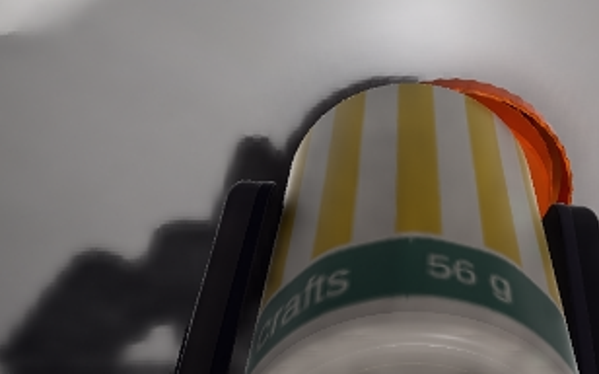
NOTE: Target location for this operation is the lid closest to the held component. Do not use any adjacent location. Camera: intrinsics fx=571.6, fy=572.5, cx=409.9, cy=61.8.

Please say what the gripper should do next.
Swing the held component's back end 7° away from the camera, pivoting on its leading end. Shift the held component 7.8 mm right and 7.7 mm away from the camera. Then push it straight on.
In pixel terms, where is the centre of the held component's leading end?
[409, 197]
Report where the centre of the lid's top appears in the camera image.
[450, 203]
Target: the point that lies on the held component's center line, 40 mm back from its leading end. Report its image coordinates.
[411, 366]
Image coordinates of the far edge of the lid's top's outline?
[454, 281]
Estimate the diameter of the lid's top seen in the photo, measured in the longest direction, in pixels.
203 px
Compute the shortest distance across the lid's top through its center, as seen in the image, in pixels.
166 px
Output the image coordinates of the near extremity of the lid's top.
[444, 114]
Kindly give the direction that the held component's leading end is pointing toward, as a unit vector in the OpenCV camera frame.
[0.00, -0.29, 0.96]
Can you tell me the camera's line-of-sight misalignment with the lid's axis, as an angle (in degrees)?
38°
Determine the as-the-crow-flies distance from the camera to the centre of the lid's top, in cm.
12.2 cm
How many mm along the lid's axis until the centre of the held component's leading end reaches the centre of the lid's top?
7.2 mm
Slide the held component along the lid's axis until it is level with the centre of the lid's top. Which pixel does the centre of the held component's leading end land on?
[409, 175]
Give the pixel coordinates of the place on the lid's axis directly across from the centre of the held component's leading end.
[452, 226]
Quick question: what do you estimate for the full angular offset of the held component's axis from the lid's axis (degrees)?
7°
